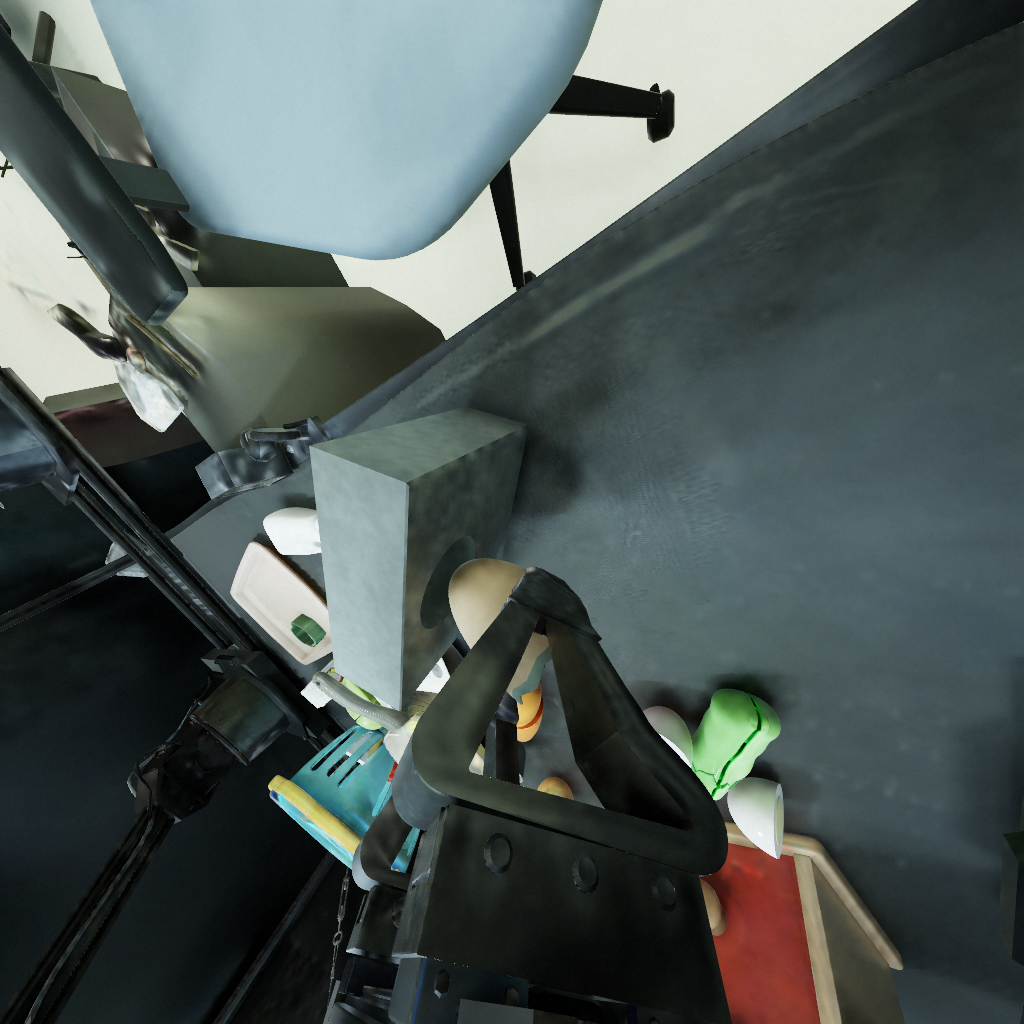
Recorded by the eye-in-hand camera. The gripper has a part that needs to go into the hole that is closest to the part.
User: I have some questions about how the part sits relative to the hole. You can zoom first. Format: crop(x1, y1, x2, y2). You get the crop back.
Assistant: crop(360, 460, 610, 710)
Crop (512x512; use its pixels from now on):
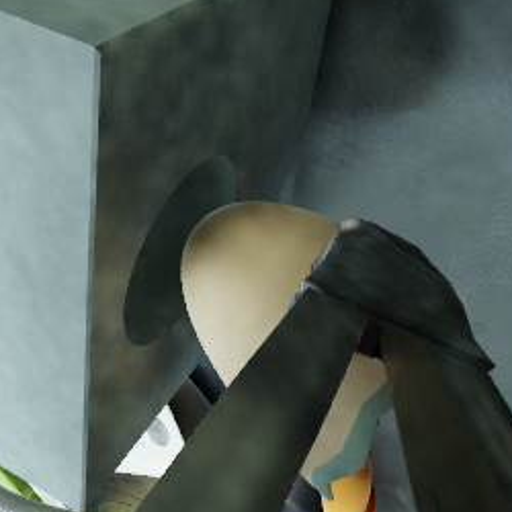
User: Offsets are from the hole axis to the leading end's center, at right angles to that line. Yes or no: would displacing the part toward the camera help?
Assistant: No
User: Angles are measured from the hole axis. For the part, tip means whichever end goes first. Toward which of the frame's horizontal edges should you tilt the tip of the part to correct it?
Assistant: Toward the bottom edge
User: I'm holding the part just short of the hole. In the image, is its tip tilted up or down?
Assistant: Up
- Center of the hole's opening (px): (185, 249)
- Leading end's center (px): (198, 226)
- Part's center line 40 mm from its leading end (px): (353, 357)
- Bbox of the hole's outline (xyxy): [123, 155, 236, 345]
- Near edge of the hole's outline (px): (147, 234)
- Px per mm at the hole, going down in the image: 4.9
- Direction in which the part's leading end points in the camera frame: [-0.77, -0.57, 0.28]
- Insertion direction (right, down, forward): [-0.90, -0.34, 0.28]
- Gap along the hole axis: 2.3 mm
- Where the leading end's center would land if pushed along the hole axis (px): (189, 222)
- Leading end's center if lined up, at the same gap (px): (195, 253)
